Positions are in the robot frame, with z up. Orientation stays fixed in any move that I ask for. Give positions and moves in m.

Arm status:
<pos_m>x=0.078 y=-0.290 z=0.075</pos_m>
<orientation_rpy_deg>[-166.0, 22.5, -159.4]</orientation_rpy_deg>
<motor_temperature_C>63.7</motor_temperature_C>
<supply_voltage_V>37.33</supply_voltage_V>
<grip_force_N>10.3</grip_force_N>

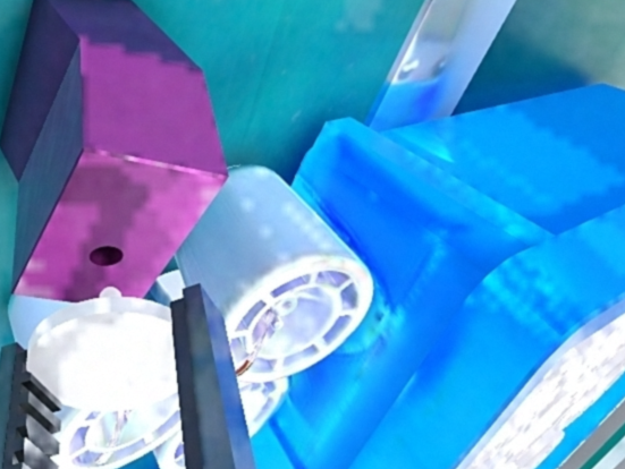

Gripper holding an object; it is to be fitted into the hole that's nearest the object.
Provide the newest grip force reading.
10.3 N
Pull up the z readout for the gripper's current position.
0.075 m
